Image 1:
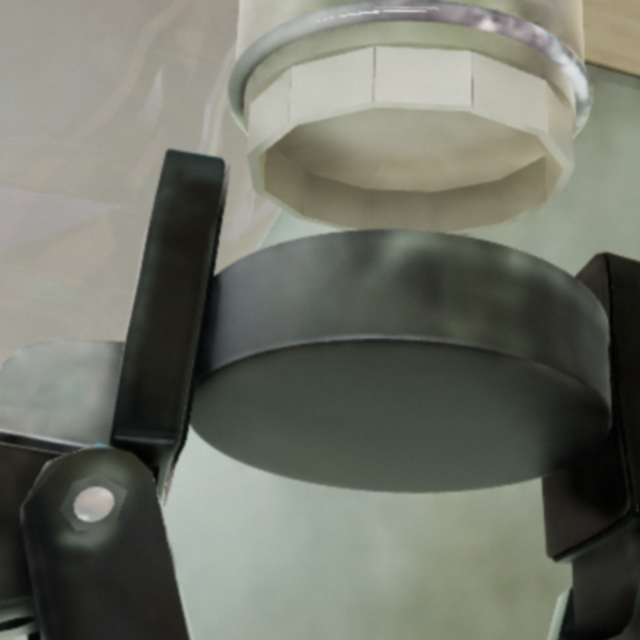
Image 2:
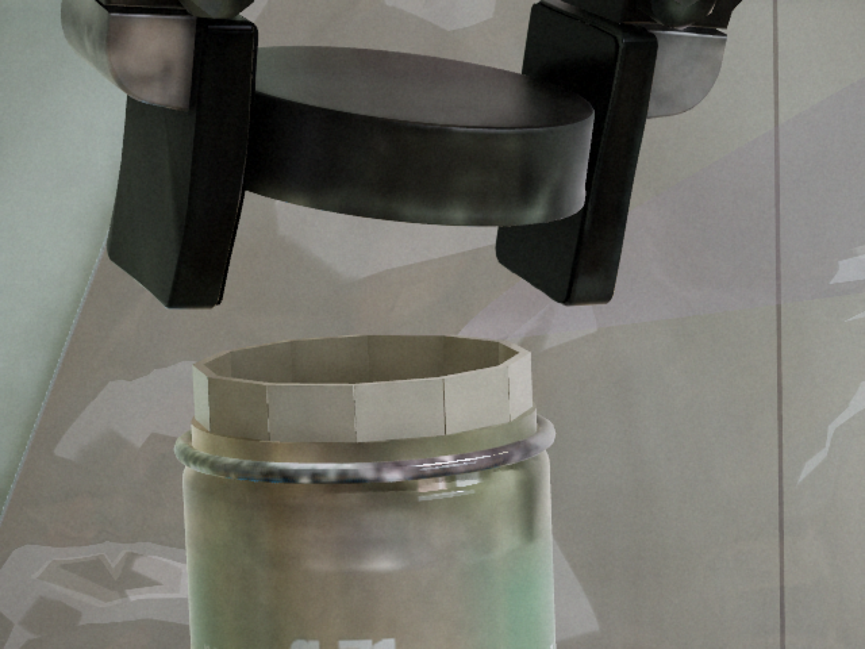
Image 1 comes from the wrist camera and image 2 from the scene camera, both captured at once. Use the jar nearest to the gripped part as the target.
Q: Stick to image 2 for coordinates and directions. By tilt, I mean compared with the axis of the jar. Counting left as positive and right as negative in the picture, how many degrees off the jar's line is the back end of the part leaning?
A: -9°

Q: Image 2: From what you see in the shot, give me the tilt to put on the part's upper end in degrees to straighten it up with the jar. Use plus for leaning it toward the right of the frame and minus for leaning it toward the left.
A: -9°

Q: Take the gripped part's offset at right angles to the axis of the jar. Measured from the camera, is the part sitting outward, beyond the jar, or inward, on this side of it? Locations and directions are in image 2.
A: Inward

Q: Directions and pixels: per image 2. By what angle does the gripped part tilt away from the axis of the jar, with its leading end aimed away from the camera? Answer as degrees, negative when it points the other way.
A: 6

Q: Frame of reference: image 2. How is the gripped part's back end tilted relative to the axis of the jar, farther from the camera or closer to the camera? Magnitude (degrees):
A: 6 deg closer
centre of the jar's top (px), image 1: (409, 180)
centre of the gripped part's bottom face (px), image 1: (402, 336)
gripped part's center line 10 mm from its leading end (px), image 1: (399, 412)
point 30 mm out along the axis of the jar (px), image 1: (408, 397)
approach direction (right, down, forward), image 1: [0.00, -0.96, 0.28]
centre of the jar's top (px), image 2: (361, 358)
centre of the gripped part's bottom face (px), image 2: (390, 179)
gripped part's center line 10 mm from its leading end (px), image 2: (400, 103)
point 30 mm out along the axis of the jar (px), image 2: (351, 128)
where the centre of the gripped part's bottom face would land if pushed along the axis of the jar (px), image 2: (398, 360)
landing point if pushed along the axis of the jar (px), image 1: (404, 161)

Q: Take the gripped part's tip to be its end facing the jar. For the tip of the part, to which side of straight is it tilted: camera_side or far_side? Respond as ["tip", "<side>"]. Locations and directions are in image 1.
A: ["tip", "far_side"]

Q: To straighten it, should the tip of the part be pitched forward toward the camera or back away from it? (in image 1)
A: The tip should be pitched forward toward the camera.
